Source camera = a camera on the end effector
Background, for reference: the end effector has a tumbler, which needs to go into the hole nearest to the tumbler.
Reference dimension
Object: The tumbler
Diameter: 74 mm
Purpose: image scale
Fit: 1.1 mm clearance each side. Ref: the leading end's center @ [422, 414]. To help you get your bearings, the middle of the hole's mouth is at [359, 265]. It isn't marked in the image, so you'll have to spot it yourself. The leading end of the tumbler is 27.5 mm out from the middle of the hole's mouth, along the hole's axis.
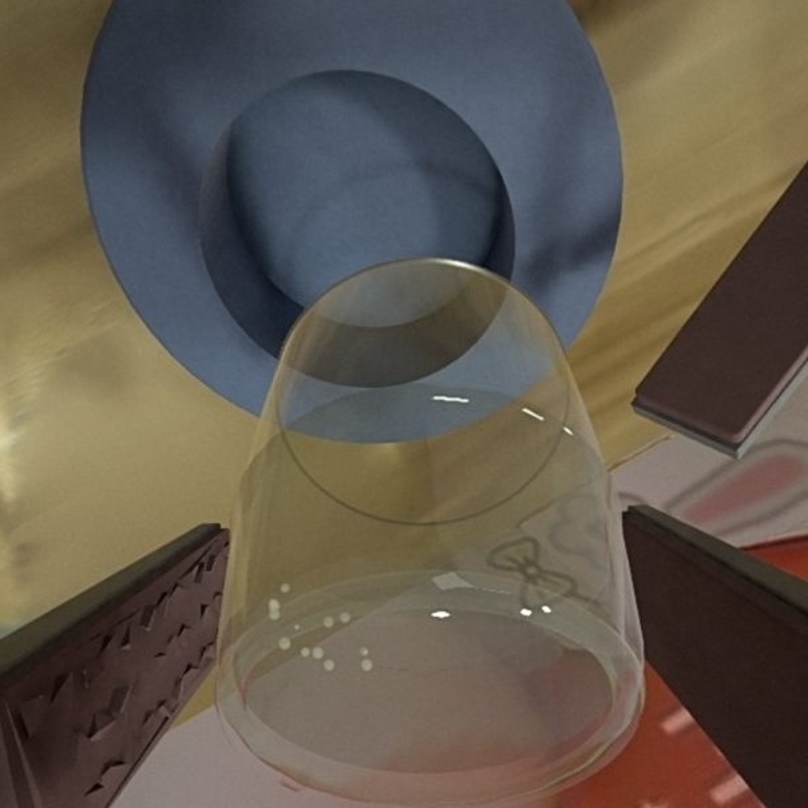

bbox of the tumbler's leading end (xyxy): [273, 256, 570, 524]
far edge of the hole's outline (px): [361, 387]
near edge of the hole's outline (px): [357, 70]
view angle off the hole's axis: 28.1°
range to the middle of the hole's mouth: 14.8 cm
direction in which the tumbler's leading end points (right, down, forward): [0.00, -0.65, 0.76]
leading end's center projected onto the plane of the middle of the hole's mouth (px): [420, 348]
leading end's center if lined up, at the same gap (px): [352, 330]
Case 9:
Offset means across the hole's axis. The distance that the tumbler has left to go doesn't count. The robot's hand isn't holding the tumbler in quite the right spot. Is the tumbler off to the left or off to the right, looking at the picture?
It's off to the right.
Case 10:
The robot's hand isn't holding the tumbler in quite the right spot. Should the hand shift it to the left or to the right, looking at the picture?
It should shift it to the left.
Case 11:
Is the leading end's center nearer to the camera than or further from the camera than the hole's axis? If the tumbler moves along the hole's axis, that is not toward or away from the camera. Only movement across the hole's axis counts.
further
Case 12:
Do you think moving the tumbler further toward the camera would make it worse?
No
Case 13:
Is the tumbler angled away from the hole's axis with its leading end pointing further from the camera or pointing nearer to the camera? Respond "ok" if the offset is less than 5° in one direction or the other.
further
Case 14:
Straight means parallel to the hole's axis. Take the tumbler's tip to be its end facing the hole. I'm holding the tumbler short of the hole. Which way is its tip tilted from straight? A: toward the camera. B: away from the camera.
B
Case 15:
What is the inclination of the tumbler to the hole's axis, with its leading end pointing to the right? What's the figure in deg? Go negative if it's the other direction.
1.0
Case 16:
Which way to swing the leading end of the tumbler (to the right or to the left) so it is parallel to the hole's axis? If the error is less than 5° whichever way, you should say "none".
none
